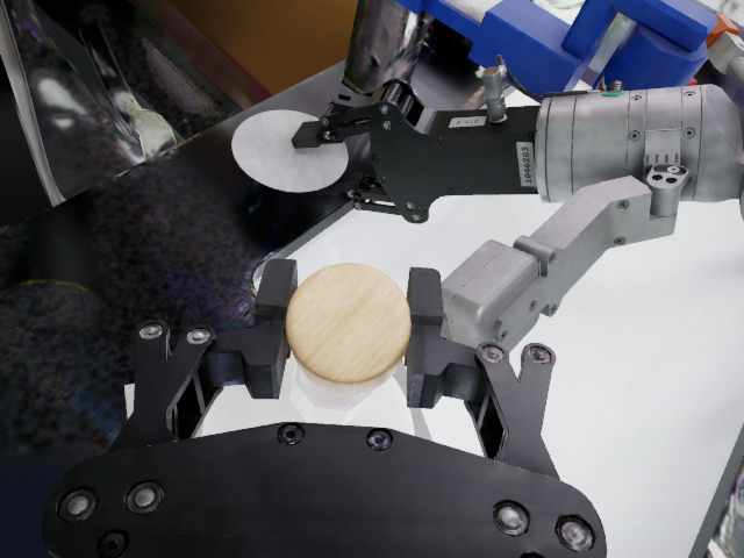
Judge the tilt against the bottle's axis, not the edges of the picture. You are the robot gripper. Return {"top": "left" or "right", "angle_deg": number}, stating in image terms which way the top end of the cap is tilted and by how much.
{"top": "left", "angle_deg": 6}
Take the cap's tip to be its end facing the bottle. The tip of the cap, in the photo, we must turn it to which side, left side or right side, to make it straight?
left
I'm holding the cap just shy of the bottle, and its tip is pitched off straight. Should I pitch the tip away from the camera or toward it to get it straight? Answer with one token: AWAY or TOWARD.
TOWARD
